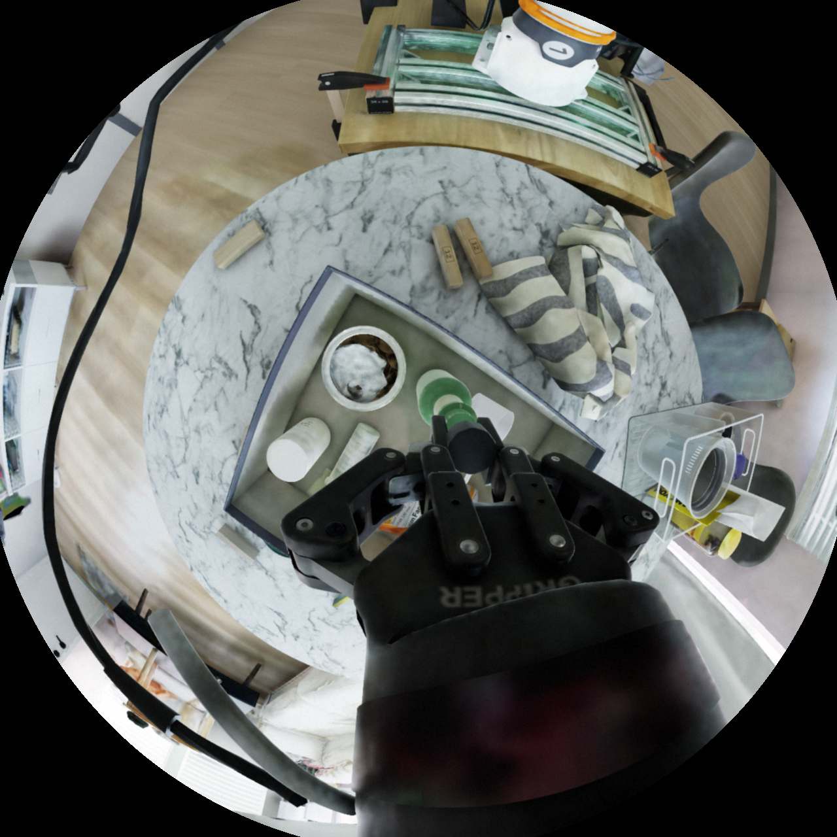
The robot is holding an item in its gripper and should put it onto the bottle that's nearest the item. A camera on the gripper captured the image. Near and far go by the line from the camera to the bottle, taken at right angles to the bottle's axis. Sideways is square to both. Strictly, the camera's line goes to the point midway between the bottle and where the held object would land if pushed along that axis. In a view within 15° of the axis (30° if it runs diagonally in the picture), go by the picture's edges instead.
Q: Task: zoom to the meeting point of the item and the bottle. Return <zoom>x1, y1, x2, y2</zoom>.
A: <zoom>410, 370, 510, 470</zoom>
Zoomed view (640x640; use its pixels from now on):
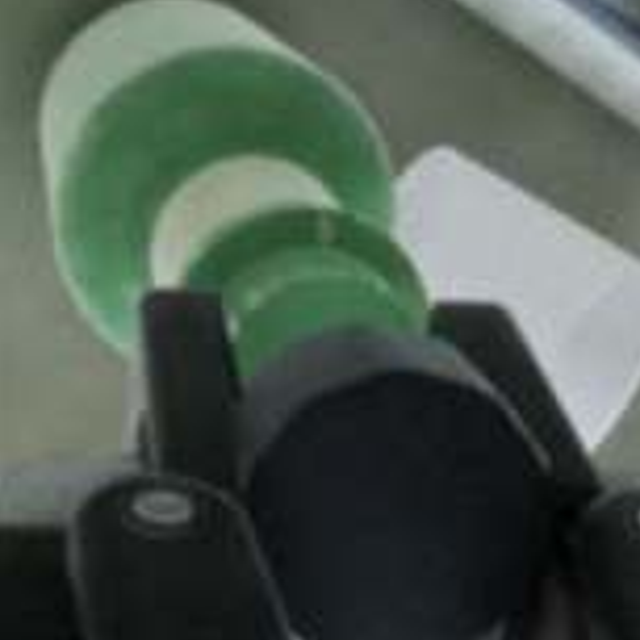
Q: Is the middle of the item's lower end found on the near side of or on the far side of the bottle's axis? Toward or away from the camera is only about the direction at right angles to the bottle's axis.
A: near side
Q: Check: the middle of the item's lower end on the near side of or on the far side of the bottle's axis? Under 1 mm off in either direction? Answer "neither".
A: near side
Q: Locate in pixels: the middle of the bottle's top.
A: [326, 380]
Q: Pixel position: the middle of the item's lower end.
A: [362, 461]
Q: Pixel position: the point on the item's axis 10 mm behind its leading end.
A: [385, 505]
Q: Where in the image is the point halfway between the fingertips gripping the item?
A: [310, 392]
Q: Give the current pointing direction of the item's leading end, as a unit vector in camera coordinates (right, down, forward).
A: [-0.01, -0.24, 0.97]
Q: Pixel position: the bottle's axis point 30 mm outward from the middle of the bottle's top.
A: [386, 480]
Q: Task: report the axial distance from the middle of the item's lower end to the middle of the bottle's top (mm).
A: 37.2 mm
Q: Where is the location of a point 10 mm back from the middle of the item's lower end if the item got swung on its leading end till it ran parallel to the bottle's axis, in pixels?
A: [387, 504]
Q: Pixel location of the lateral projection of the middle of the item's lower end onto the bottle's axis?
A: [403, 509]
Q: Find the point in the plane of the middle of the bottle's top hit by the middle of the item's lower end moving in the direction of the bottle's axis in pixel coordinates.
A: [292, 340]
